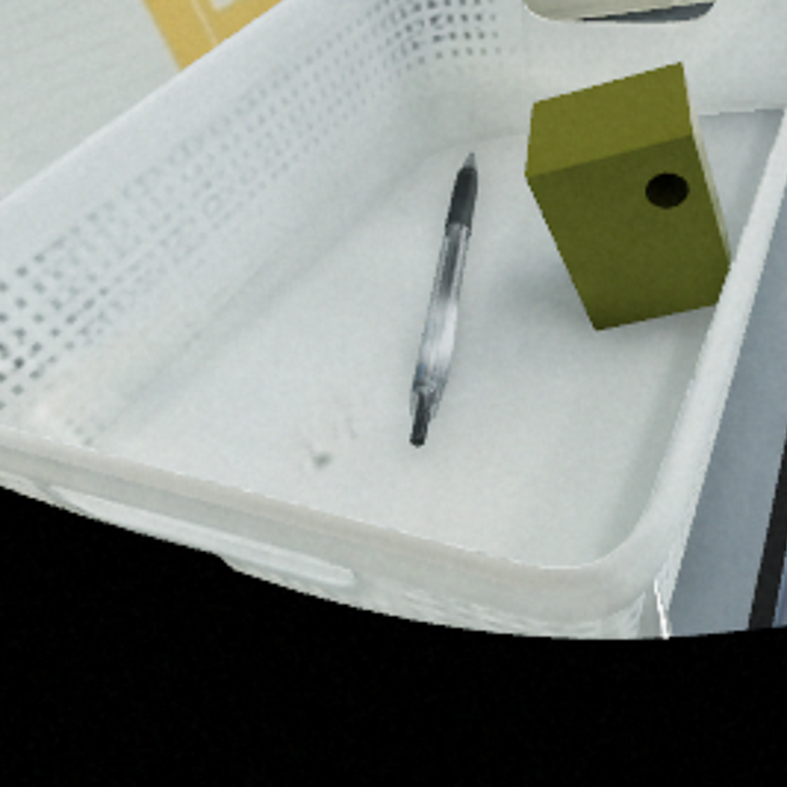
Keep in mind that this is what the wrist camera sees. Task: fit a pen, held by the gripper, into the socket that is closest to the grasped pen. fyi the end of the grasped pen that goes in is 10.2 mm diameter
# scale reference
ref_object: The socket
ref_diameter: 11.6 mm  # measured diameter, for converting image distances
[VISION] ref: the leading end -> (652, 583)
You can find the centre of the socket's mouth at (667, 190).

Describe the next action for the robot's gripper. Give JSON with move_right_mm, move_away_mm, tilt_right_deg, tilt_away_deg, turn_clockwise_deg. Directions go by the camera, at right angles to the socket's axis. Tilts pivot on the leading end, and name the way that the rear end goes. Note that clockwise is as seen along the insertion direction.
{"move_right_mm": 9.0, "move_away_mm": 6.8, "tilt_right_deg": 0, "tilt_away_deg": 0, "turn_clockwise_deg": 0}
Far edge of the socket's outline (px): (668, 208)
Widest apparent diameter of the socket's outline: 44 px
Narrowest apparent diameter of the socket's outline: 35 px
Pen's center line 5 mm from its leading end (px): (653, 613)
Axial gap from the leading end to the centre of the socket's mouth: 116.0 mm
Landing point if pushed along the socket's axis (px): (631, 172)
